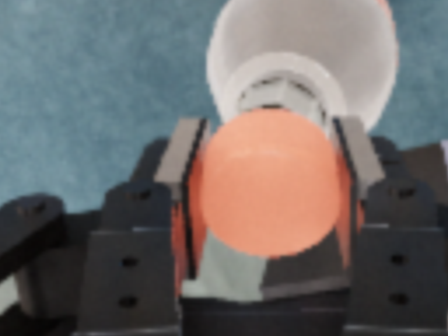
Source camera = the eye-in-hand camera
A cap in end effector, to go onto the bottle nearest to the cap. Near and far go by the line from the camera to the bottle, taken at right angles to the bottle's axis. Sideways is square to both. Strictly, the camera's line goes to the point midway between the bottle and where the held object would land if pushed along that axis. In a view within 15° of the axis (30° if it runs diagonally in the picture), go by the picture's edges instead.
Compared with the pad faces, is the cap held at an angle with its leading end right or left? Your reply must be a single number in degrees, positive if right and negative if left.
-1.1
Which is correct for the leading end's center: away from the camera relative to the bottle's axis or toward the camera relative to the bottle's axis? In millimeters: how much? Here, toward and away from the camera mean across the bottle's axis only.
away, 2 mm
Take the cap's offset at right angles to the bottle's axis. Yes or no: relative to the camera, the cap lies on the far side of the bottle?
Yes
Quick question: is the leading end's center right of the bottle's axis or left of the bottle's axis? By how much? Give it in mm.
right, 1 mm
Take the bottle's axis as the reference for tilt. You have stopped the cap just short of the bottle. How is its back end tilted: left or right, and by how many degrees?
Right, 12.5°
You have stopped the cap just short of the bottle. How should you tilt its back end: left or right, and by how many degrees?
Left, 12.5°
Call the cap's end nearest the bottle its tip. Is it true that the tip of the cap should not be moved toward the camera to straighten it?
Yes
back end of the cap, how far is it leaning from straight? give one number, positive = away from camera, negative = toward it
+8.0°
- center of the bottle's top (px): (271, 145)
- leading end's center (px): (269, 161)
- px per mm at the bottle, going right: 4.3
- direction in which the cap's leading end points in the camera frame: [-0.07, -0.50, 0.86]
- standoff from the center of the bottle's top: 5 mm
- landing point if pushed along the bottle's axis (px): (273, 152)
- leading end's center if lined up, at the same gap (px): (267, 154)
